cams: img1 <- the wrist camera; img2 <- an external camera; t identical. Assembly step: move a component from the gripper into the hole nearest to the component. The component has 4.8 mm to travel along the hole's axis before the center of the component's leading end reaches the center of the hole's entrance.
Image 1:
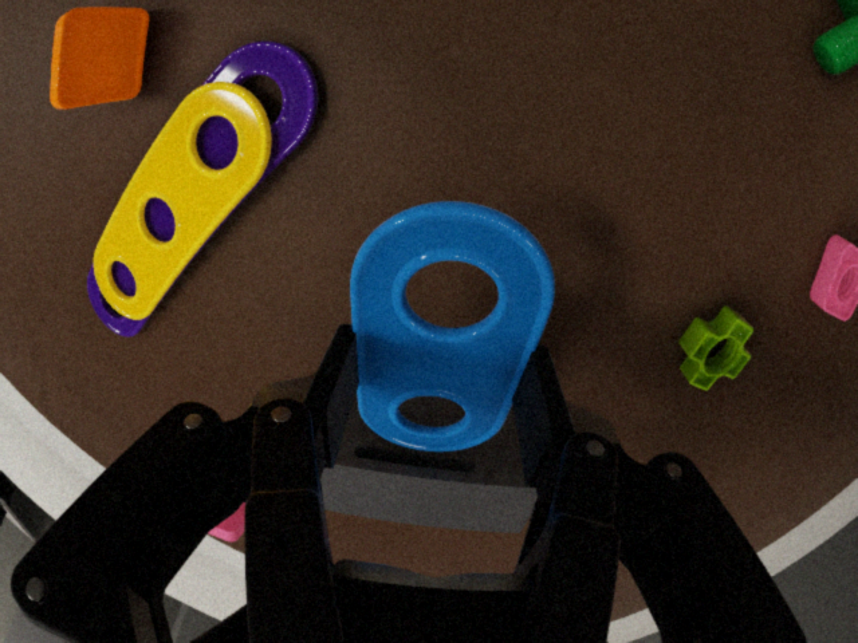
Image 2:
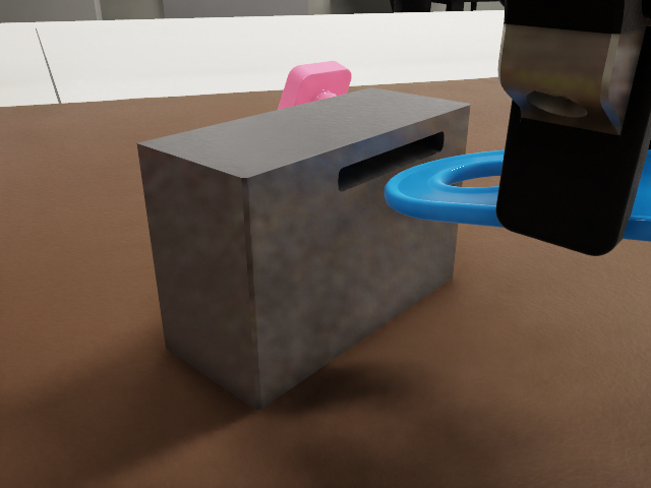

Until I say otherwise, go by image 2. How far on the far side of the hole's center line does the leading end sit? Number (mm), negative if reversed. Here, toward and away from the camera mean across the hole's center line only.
-2.0

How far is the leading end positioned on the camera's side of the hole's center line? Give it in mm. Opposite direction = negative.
2.0

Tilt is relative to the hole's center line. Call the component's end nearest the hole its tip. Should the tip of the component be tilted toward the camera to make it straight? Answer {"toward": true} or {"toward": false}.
{"toward": true}

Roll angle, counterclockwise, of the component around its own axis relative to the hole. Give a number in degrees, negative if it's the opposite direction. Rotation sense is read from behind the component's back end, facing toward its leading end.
0.7

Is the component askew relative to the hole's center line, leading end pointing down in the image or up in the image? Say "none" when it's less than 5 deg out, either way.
down
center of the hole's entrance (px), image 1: (415, 460)
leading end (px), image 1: (425, 447)
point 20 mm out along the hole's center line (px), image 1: (420, 427)
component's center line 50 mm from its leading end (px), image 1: (439, 368)
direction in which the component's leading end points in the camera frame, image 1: [-0.09, 0.73, 0.68]
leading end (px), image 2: (402, 177)
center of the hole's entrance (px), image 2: (396, 159)
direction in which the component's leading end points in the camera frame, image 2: [-0.74, -0.11, 0.66]
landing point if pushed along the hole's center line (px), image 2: (388, 173)
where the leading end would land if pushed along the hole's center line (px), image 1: (424, 454)

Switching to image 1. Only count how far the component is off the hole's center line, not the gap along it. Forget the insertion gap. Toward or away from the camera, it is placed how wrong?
Too far away from the camera

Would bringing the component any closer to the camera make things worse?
No
